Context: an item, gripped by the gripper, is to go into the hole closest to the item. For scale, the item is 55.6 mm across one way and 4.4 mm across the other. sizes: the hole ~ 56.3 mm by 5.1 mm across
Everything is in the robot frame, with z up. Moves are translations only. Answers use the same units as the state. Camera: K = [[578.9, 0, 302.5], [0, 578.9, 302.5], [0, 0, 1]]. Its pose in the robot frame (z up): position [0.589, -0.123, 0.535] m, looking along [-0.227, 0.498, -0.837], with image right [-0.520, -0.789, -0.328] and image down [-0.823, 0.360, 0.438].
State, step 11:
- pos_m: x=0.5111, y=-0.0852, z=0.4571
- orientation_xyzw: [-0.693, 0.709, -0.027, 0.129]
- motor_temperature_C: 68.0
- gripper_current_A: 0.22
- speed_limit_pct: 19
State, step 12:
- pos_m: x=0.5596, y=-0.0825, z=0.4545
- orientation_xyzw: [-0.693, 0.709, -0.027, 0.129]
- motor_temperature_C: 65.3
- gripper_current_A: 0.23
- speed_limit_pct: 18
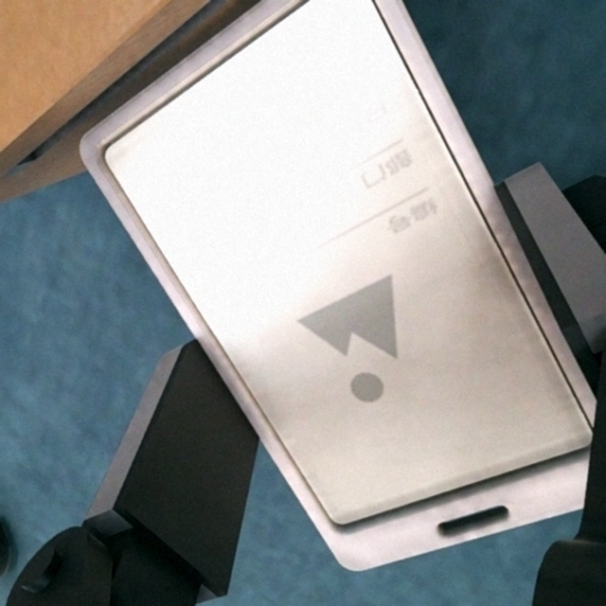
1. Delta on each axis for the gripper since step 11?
x=0.0485, y=0.0027, z=-0.0026
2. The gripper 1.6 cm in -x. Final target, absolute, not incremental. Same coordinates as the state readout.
x=0.5436, y=-0.0825, z=0.4545
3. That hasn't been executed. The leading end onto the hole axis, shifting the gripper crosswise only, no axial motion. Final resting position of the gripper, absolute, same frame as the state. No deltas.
x=0.5597, y=-0.0722, z=0.4598
